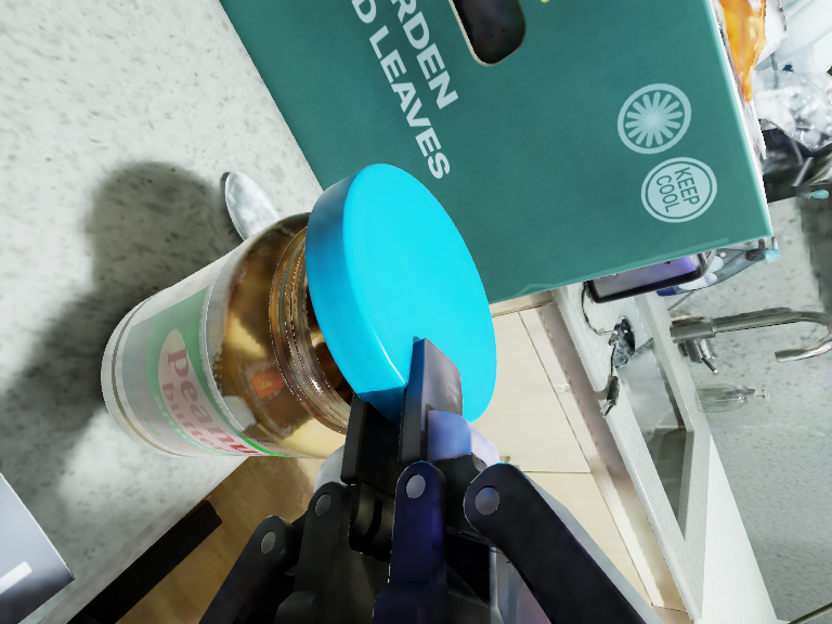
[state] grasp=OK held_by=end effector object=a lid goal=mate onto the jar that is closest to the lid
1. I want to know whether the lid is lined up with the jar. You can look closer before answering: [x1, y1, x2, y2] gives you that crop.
[180, 80, 600, 500]
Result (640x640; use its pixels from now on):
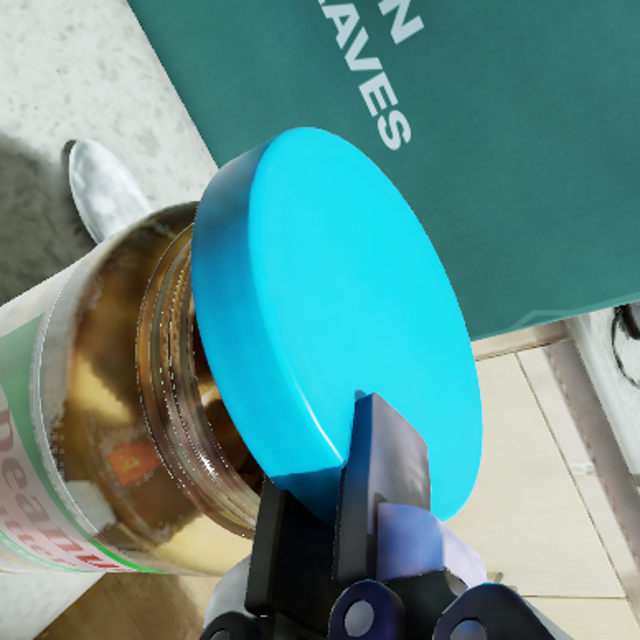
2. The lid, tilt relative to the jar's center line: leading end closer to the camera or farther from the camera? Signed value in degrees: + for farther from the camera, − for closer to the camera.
-11
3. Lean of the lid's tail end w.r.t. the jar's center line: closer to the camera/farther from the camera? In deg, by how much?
11 degrees farther
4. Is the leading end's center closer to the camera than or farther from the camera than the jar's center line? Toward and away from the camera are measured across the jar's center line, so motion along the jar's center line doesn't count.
Closer
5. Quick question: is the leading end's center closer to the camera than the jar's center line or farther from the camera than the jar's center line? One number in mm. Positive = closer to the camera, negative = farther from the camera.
6.6
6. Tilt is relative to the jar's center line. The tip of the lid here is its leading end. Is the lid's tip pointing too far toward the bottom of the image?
Yes
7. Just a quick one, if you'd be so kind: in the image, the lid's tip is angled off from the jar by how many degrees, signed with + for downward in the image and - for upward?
+5°
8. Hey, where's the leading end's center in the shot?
(335, 339)
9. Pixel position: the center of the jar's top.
(322, 357)
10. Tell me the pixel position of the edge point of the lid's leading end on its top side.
(267, 155)
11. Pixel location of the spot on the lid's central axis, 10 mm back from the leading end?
(369, 325)
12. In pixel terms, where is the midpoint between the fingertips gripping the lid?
(348, 439)
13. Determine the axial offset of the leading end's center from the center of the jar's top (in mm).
11.5
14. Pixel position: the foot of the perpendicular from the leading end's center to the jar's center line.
(356, 348)
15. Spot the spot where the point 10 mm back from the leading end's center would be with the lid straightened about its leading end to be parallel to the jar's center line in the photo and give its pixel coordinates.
(366, 330)
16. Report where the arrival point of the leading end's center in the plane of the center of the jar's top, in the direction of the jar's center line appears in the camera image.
(301, 348)
